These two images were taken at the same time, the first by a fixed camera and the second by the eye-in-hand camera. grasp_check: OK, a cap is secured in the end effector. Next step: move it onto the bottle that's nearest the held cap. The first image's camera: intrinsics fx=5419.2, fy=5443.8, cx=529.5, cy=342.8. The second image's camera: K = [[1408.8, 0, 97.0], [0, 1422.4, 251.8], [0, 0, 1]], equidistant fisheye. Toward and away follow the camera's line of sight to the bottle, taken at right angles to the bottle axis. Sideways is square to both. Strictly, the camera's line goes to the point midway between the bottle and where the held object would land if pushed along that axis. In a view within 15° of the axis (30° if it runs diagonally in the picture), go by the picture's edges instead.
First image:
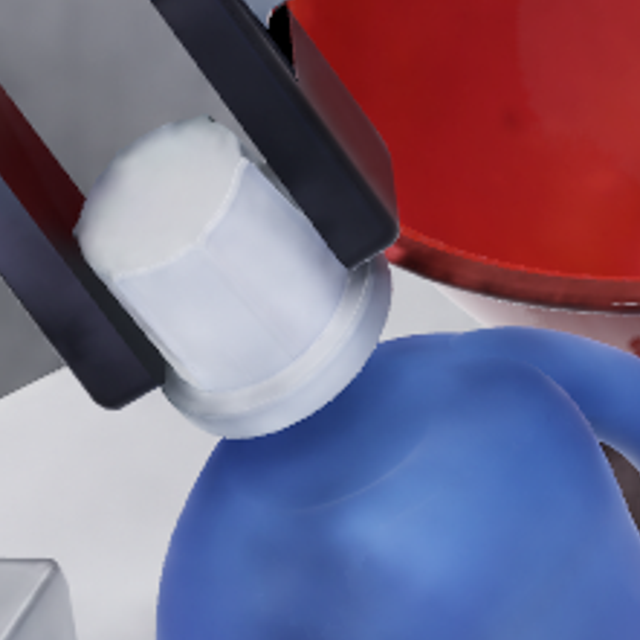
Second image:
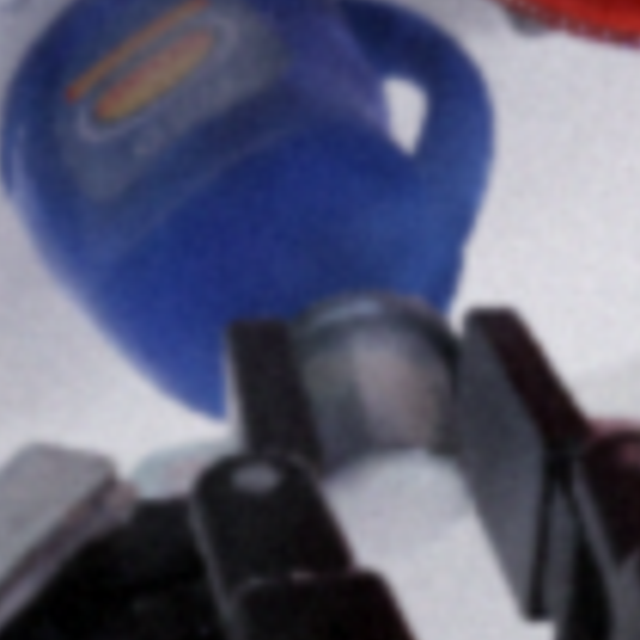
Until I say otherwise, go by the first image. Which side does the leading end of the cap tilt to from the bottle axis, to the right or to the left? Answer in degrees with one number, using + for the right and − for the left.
14

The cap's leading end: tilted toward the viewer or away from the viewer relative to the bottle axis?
Away

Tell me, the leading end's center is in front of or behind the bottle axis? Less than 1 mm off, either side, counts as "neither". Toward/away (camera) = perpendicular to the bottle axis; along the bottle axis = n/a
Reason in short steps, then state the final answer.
The first image: leading end at [283, 333], bottle at [330, 428]
The second image: leading end at [361, 368], bottle at [334, 336]
Let g be the gap along the axis, d the offset away from the first image's camera, and s the offset to the right in the first image
s ≈ -0.4 mm
In the first image it looks 10.7 mm out along the axis: 0.82 g + 0.57 d = 10.7
In the second image it looks 5.2 mm out along the axis: 0.62 g - 0.72 d + 0.32 s = 5.2
Solving: g = 11.4 mm, d = 2.4 mm
Answer: Behind

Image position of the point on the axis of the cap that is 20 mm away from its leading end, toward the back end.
[178, 217]

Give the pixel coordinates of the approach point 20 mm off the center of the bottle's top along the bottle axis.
[262, 277]

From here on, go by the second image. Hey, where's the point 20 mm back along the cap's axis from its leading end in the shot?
[383, 483]

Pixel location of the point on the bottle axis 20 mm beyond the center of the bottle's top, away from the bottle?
[390, 419]

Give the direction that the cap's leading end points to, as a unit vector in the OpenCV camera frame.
[0.01, -0.61, 0.79]

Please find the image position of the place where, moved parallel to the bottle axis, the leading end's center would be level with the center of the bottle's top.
[330, 322]

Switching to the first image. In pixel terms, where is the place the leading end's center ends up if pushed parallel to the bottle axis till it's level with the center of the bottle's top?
[321, 418]

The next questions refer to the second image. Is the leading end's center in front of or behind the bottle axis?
In front

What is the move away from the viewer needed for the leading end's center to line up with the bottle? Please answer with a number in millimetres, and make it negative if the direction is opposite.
2.3
